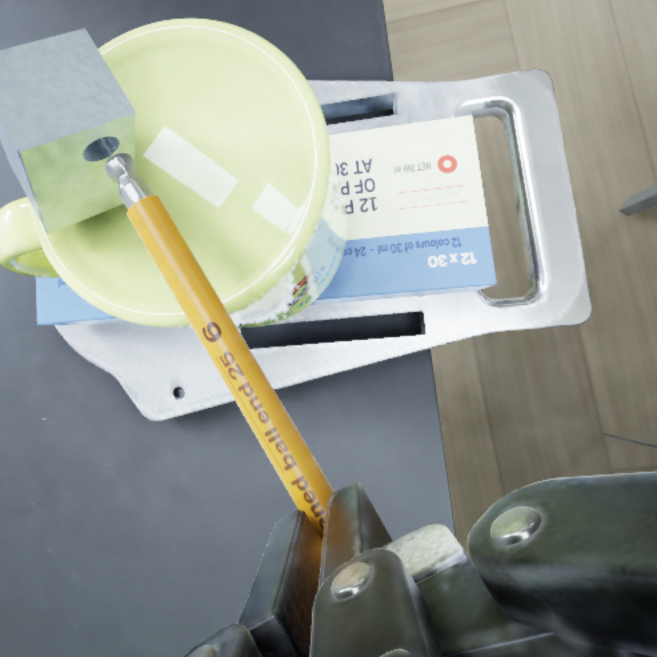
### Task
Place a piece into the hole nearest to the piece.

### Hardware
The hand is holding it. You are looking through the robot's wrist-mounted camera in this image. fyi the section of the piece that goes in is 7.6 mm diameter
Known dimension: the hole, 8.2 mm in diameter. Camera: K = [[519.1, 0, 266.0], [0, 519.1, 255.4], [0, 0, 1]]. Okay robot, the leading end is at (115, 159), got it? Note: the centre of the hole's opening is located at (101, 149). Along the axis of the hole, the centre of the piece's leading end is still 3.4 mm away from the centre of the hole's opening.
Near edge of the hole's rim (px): (95, 140)
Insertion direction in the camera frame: [-0.52, -0.83, 0.21]
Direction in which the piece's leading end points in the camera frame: [-0.52, -0.85, 0.13]
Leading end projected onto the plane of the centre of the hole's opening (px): (108, 146)
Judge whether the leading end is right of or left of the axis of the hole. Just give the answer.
Right
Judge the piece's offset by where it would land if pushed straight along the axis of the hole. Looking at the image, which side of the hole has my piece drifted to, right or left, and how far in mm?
Right, 1.5 mm
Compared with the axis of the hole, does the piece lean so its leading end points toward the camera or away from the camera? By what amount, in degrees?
4.5° toward
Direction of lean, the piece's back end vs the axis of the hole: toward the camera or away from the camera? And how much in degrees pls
4.5° away
